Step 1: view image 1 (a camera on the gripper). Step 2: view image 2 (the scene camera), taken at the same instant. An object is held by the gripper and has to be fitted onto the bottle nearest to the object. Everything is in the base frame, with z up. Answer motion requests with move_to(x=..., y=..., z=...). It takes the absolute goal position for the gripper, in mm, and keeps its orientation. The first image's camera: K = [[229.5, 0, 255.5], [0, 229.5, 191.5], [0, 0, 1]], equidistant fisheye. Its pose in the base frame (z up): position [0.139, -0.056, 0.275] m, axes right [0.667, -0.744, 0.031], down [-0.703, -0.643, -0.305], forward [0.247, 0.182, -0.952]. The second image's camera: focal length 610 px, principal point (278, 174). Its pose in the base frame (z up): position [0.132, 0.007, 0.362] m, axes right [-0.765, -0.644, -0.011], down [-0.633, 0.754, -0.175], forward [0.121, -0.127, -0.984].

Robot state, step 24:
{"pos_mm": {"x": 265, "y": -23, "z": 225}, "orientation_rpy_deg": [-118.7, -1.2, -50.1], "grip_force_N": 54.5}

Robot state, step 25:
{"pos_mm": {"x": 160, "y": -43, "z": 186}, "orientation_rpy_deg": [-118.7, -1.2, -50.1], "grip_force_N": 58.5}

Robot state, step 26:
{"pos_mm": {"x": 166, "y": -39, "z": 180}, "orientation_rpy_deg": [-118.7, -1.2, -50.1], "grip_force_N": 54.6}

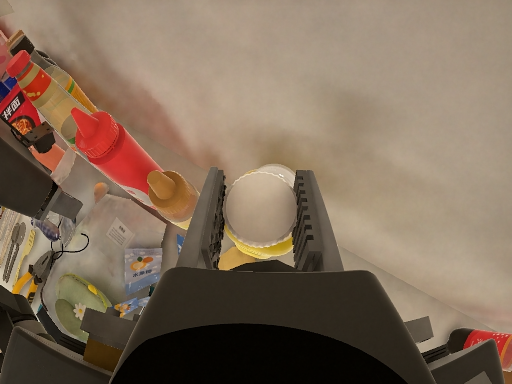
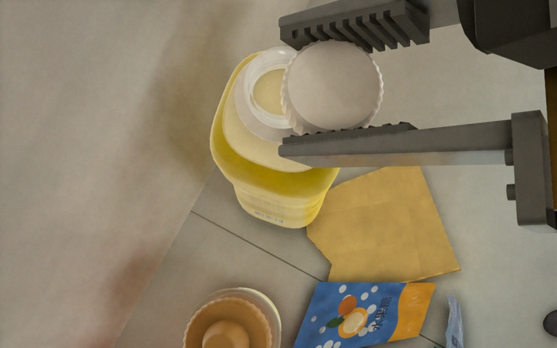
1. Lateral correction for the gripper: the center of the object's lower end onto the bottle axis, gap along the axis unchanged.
move_to(x=182, y=-35, z=180)
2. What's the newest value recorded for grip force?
54.6 N
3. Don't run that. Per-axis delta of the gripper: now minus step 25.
{"x": 6, "y": 4, "z": -6}
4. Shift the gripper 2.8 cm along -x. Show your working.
Now at {"x": 166, "y": -39, "z": 180}
Move by {"x": -28, "y": 0, "z": 0}
x: 166 - 28 = 138
y: -39 + 0 = -39
z: 180 + 0 = 180
Answer: move_to(x=138, y=-39, z=180)
